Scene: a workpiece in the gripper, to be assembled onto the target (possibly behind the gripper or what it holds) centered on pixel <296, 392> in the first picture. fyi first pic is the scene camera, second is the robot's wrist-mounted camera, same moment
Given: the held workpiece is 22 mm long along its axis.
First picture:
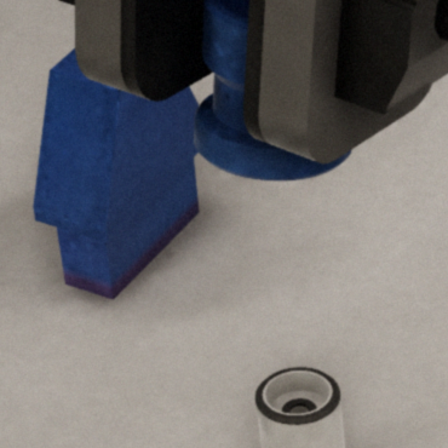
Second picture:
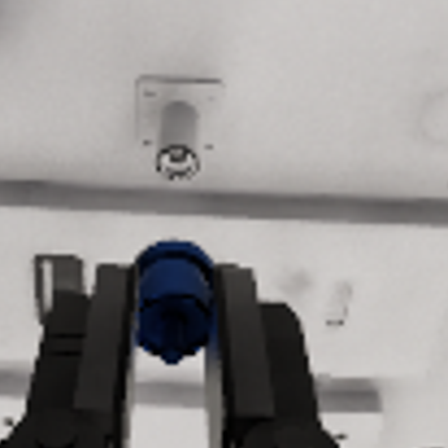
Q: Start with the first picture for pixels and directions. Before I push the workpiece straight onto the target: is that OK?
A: Not yet. Tilt the workpiece's back end 7° left and 7° to the near side, pivoting on its leading end. Then push it straight on.
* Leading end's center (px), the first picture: (273, 147)
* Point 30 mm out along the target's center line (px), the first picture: (272, 142)
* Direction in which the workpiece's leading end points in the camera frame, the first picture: [-0.07, 0.86, 0.51]
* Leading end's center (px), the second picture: (172, 273)
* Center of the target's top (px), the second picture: (177, 165)
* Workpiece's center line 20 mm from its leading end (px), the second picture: (171, 347)
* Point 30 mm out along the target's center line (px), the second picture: (172, 275)
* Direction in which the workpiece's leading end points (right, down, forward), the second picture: [0.05, -0.46, 0.88]
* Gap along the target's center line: 29.5 mm
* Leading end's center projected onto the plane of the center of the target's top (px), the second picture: (177, 165)
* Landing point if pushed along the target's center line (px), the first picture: (296, 393)
